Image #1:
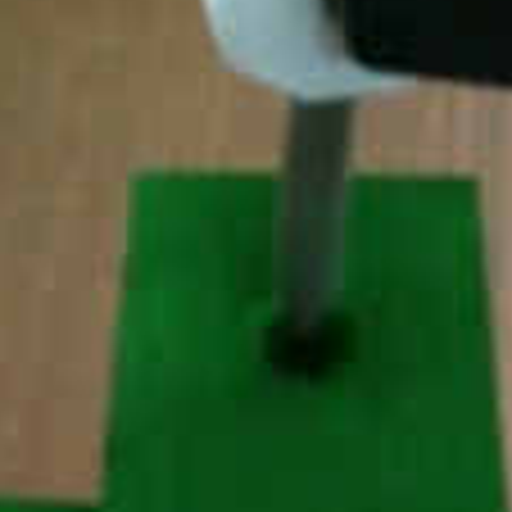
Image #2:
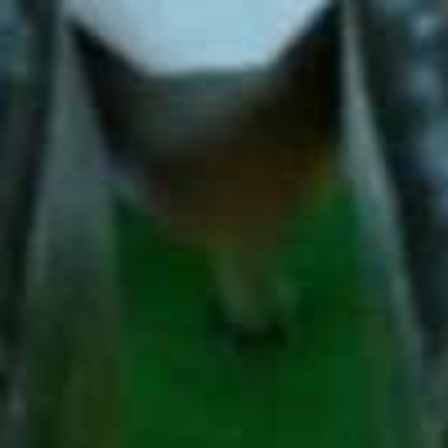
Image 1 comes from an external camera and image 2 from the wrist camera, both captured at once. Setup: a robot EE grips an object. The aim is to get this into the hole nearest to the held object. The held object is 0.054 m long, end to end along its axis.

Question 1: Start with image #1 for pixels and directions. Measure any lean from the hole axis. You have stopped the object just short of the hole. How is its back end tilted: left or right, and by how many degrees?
Right, 3°
